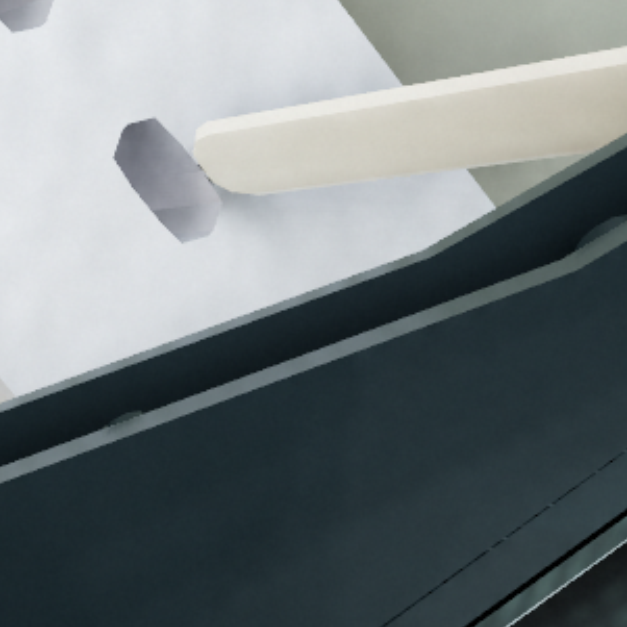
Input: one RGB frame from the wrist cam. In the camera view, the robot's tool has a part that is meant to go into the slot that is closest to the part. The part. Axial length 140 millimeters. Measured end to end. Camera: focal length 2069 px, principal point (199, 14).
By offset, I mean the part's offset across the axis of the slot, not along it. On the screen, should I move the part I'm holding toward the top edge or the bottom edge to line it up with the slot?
bottom

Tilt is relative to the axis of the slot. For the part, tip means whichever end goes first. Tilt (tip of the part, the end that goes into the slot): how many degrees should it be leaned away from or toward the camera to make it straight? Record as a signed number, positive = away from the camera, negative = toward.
11°

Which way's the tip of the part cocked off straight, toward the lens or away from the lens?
Toward

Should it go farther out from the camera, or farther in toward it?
Farther in toward the camera, 1.8 mm.

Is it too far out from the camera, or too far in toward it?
Too far out from the camera, 1.8 mm.
